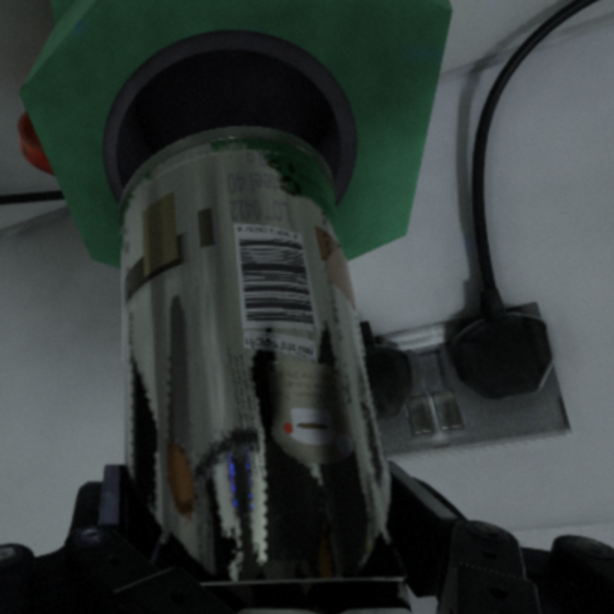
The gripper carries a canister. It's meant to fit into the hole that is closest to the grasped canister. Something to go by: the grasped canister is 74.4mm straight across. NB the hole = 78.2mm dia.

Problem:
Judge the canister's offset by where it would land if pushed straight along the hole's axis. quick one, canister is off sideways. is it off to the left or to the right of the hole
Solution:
to the right
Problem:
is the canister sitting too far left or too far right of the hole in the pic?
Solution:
too far right
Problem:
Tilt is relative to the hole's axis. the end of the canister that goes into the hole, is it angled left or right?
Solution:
left
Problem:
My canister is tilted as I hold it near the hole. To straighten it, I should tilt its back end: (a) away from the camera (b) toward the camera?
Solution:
b
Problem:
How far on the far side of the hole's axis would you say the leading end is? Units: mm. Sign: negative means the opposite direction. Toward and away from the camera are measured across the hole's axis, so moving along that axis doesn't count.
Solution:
+8
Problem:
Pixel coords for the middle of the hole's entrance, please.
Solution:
[223, 169]
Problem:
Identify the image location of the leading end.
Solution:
[223, 214]
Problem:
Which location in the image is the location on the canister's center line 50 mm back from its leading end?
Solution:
[236, 340]
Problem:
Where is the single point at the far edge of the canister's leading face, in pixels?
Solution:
[211, 275]
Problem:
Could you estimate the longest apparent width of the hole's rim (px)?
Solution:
225 px
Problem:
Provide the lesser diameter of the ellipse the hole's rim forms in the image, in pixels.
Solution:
203 px
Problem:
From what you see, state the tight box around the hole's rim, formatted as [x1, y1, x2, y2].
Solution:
[116, 50, 340, 253]
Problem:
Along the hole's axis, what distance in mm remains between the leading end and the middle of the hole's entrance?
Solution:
15 mm
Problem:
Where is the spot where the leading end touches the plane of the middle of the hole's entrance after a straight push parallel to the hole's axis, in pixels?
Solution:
[226, 188]
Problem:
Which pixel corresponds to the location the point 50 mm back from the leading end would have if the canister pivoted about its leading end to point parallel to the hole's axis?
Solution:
[208, 323]
